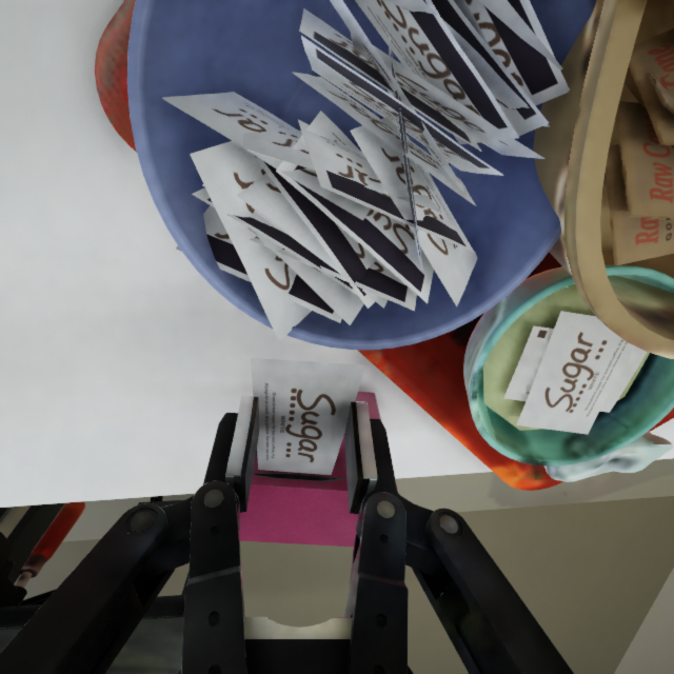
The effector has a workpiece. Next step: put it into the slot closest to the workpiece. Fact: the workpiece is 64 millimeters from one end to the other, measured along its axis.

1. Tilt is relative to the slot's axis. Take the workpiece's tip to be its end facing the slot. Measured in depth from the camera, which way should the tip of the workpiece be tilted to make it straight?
Toward the camera
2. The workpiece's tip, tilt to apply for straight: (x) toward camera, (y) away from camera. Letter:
x
